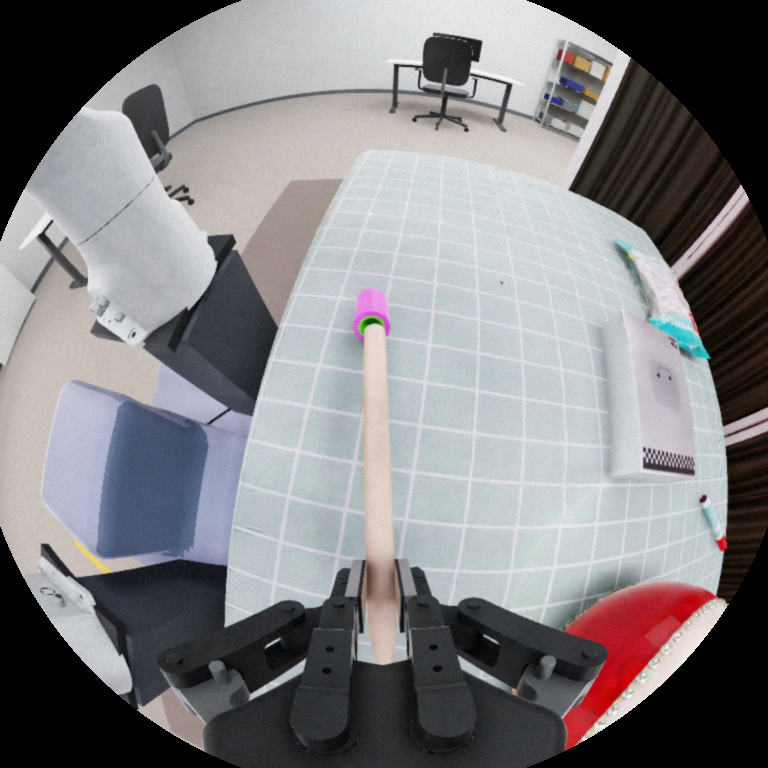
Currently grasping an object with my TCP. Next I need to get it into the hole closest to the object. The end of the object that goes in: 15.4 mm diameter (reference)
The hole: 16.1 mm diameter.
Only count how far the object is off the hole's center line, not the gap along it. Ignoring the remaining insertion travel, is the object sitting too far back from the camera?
No.

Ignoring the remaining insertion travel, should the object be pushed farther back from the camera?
Yes.

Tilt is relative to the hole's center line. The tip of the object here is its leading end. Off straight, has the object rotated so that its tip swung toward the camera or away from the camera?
Toward the camera

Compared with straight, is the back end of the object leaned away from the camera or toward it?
Away from the camera

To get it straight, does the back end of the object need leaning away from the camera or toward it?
Toward the camera

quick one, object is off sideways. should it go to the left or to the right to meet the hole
to the left
